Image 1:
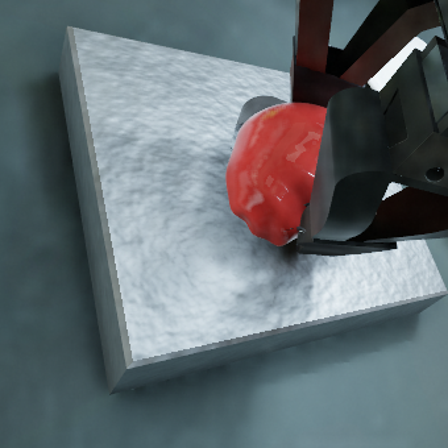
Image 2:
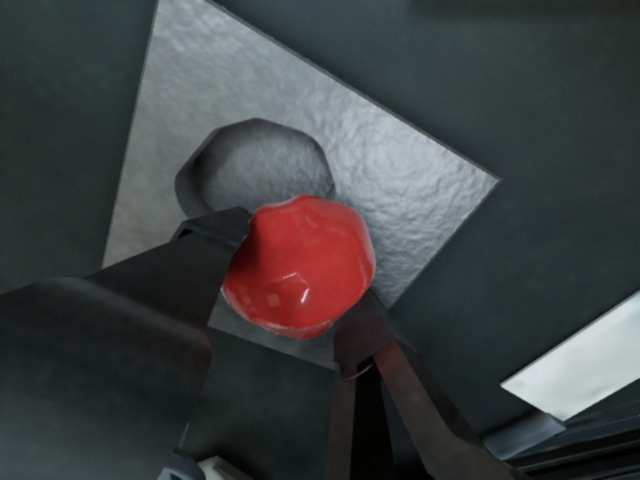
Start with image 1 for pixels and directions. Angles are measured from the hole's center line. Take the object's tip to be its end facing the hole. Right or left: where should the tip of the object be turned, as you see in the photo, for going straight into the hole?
right
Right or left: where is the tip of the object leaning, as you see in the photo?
left
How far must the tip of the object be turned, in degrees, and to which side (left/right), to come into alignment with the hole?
6 degrees, right
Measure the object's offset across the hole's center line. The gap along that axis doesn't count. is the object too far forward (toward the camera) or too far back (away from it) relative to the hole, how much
too far forward, 23.9 mm
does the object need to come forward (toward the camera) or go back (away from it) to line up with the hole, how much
back, 23.9 mm
